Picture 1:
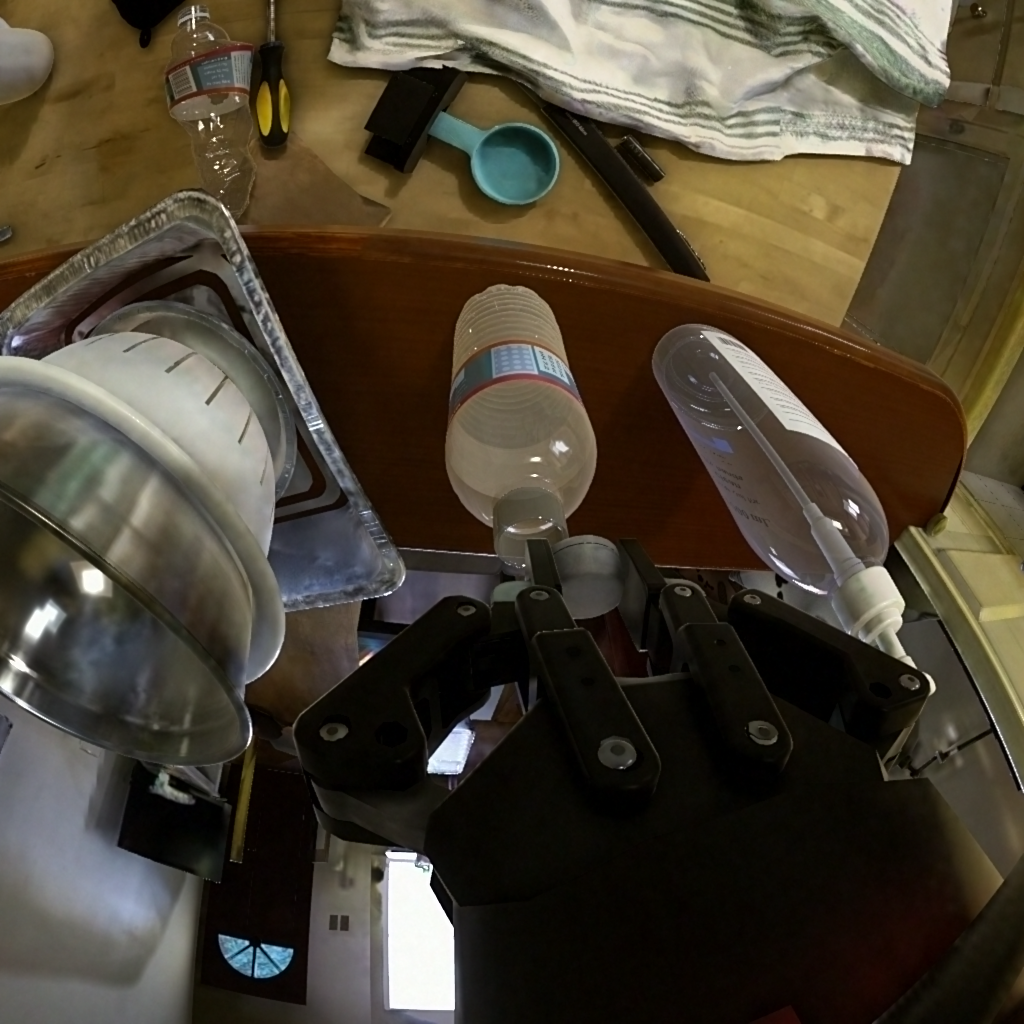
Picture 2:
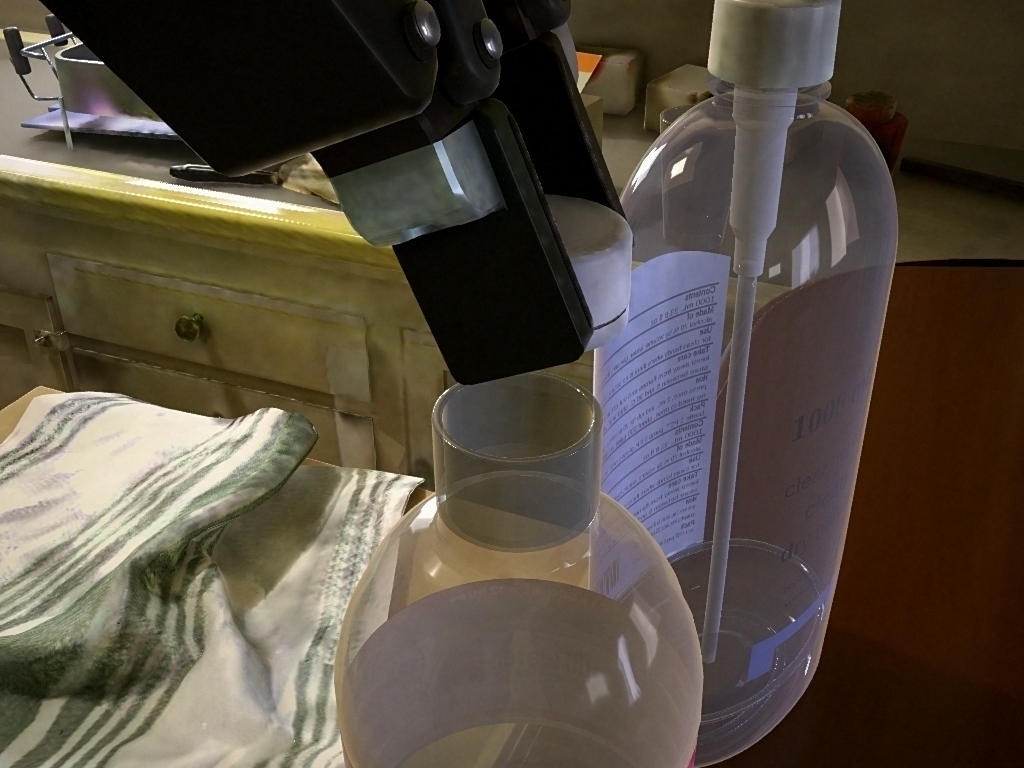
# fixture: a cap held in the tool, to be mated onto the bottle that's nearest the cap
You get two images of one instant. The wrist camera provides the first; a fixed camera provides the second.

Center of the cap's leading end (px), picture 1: (580, 561)
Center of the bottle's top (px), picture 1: (531, 544)
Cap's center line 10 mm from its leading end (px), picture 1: (584, 584)
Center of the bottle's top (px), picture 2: (517, 412)
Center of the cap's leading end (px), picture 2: (544, 315)
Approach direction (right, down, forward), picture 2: [0.00, 0.85, 0.52]
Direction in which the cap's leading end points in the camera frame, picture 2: [-0.01, 0.85, 0.52]
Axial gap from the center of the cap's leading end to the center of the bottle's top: 8.5 mm
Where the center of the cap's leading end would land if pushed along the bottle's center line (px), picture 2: (543, 361)
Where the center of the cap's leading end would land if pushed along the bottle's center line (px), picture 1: (576, 543)
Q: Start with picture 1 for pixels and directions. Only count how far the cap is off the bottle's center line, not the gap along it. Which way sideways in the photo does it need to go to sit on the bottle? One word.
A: left
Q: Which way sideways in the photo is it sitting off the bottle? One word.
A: right
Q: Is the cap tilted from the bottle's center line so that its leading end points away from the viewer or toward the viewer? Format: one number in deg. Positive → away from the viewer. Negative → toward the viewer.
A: -1
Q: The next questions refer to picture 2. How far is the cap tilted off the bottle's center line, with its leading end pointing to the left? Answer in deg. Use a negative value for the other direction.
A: 0
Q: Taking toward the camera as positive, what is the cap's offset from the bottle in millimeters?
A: -15.1 mm
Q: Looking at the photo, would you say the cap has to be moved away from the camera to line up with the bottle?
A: No
